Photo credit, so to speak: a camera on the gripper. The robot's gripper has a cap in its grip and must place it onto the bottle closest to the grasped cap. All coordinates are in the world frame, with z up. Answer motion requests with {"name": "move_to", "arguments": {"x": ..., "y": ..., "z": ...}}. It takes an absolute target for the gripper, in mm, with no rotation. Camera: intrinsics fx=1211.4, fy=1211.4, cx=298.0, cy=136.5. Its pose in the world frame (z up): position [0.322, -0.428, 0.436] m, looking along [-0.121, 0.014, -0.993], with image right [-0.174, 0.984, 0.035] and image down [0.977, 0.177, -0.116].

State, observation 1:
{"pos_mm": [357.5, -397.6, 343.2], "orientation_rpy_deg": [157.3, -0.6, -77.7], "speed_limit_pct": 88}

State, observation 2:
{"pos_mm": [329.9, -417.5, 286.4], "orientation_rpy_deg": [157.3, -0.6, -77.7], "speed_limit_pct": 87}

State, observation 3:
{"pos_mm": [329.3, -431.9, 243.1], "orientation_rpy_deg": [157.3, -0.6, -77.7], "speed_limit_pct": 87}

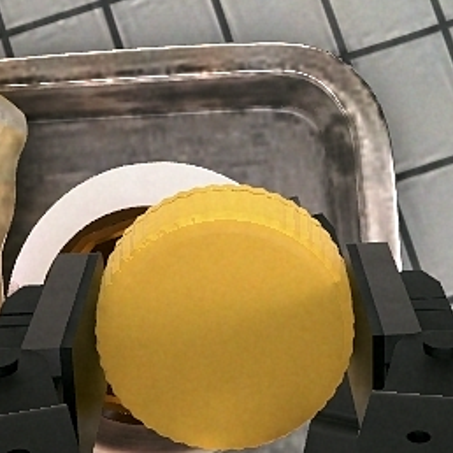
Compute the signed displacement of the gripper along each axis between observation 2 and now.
[-0.6, -14.4, -43.3]
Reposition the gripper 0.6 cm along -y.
{"name": "move_to", "arguments": {"x": 329.3, "y": -437.9, "z": 243.1}}
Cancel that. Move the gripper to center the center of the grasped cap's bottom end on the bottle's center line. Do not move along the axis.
{"name": "move_to", "arguments": {"x": 334.8, "y": -446.7, "z": 243.1}}
